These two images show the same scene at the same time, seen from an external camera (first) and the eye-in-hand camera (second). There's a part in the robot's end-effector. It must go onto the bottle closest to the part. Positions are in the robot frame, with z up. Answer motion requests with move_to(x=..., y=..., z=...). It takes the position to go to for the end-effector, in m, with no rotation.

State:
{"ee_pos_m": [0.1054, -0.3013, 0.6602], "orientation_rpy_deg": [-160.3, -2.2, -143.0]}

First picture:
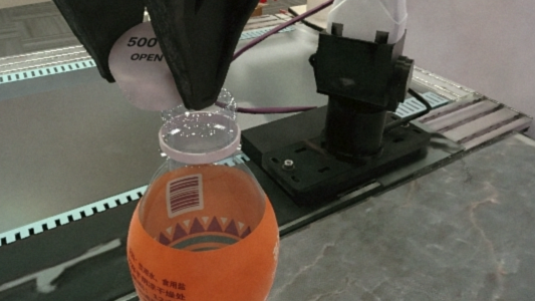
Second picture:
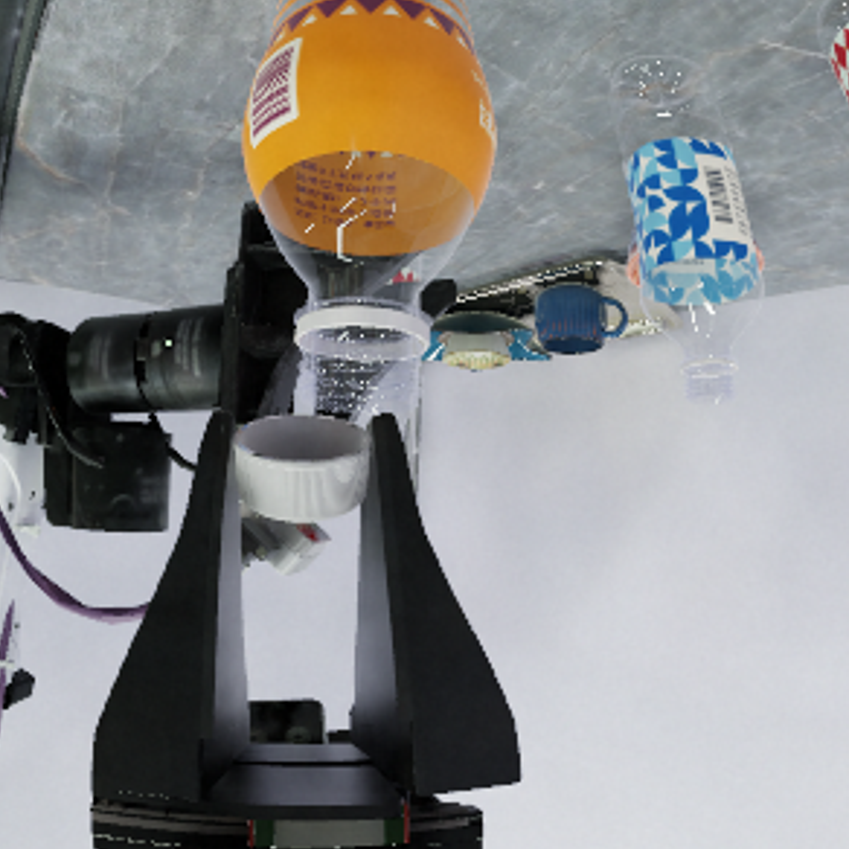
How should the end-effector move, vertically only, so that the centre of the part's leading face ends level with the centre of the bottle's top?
move_to(x=0.1054, y=-0.3013, z=0.6532)
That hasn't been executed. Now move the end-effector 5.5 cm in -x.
move_to(x=0.0504, y=-0.3013, z=0.6602)
